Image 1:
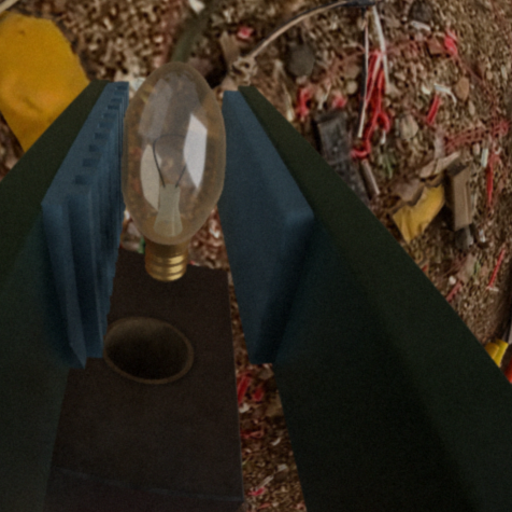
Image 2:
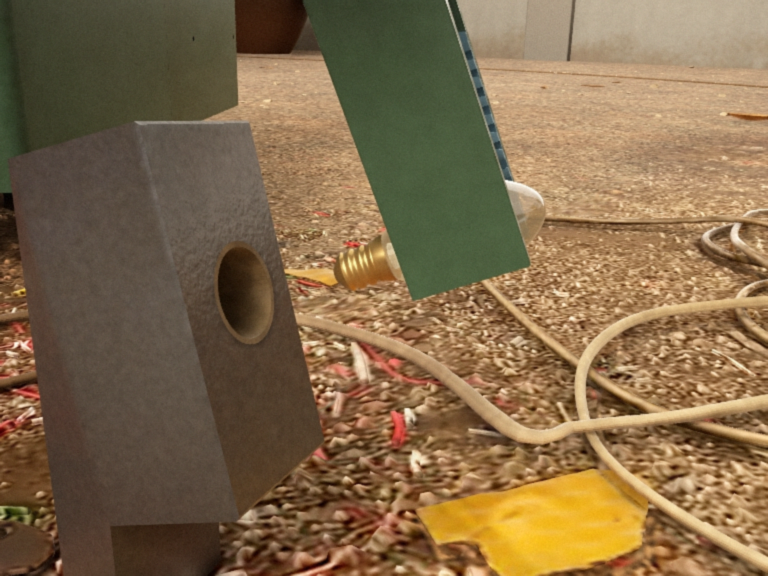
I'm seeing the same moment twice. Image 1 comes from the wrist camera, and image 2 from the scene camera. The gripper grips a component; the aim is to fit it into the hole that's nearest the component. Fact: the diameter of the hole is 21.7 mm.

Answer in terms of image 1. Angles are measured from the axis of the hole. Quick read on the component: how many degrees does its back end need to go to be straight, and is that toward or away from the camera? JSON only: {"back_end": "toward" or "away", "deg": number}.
{"back_end": "away", "deg": 8}
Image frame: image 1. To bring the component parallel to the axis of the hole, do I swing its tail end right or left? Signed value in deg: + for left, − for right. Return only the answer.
-8
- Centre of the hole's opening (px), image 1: (147, 347)
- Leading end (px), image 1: (165, 276)
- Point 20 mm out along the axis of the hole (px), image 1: (162, 289)
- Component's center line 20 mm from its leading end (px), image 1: (169, 201)
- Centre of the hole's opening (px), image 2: (245, 292)
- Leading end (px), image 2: (336, 275)
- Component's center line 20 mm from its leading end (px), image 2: (419, 246)
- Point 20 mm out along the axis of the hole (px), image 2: (320, 279)
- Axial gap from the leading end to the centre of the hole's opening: 24.0 mm
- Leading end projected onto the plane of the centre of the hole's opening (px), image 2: (245, 291)
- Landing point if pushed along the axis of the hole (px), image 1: (146, 348)
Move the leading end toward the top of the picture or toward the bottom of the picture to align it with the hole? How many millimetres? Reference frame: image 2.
0.3 mm down
